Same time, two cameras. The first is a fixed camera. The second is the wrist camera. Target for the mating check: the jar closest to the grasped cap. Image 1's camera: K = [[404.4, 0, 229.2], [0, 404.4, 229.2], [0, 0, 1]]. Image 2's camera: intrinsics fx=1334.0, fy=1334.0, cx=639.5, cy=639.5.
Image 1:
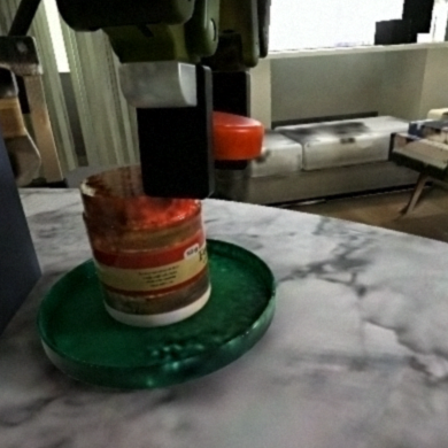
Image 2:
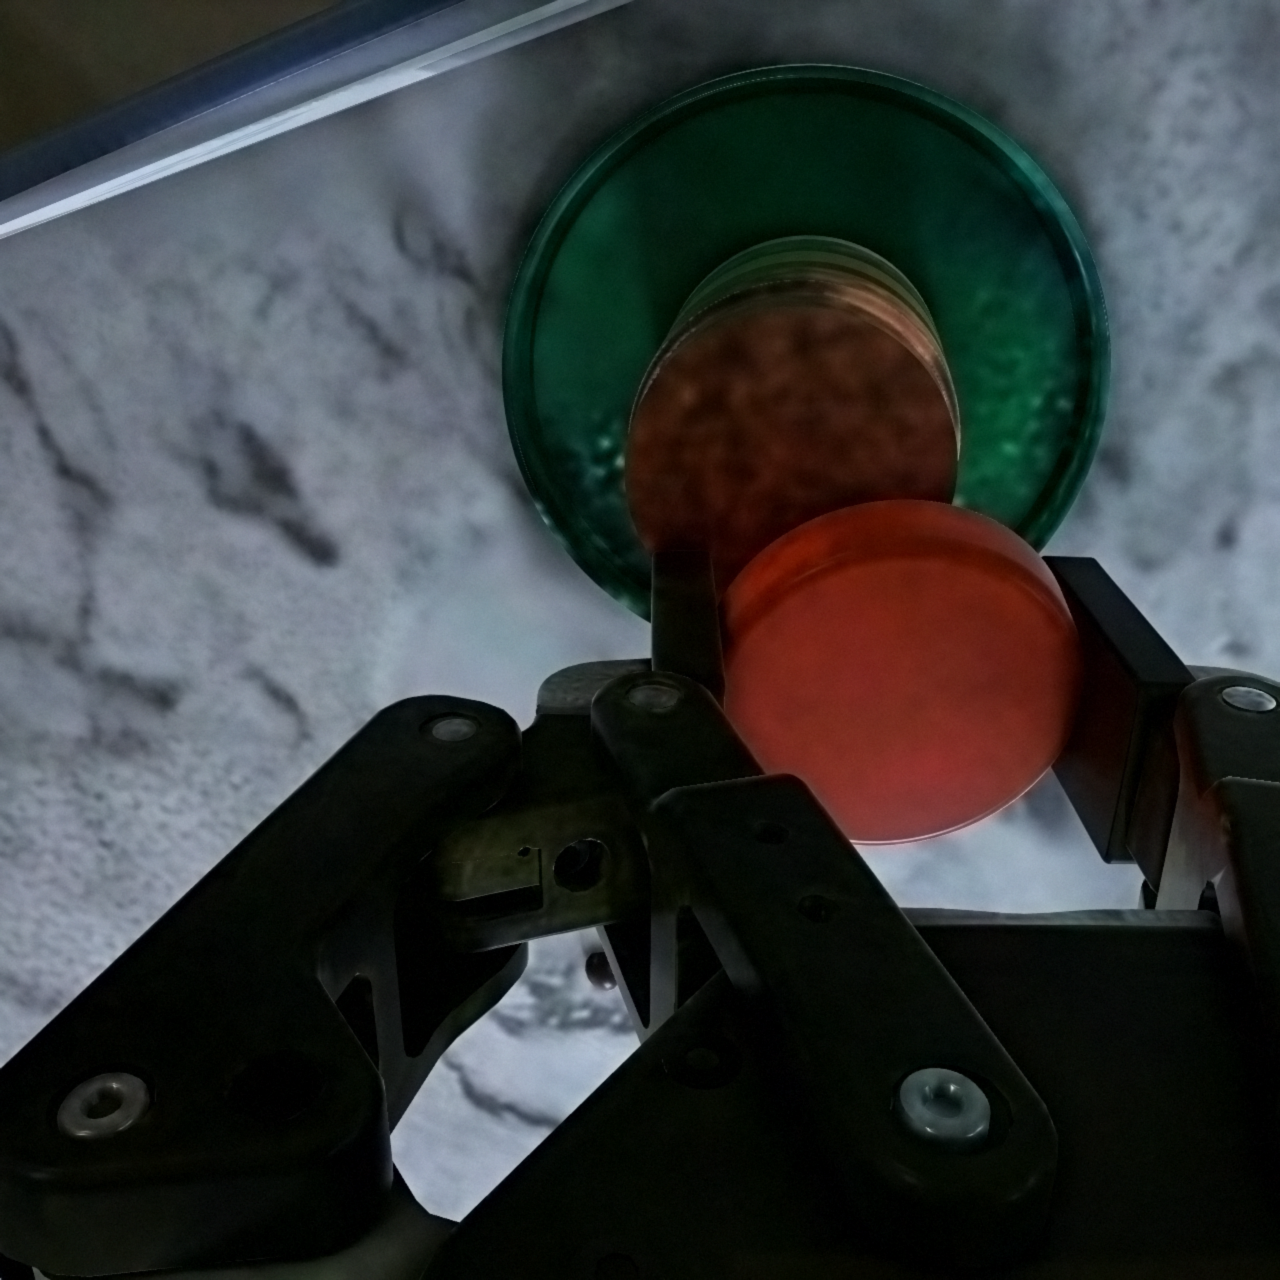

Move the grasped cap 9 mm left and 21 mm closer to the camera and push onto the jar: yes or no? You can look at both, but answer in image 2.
No. Tilt the grasped cap's back end 4° left and 9° closer to the camera, pivoting on its leading end. Then make that move, and guide it straight on.
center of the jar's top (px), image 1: (137, 178)
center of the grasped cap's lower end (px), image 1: (200, 145)
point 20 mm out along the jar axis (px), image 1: (128, 120)
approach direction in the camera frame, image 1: [0.05, 0.91, 0.41]
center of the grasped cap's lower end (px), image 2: (882, 659)
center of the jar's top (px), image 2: (788, 474)
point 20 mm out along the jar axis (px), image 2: (787, 534)
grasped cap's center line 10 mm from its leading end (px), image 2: (895, 710)
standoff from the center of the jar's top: 9 mm
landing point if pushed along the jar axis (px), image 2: (878, 628)
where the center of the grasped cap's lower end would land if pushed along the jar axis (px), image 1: (202, 169)
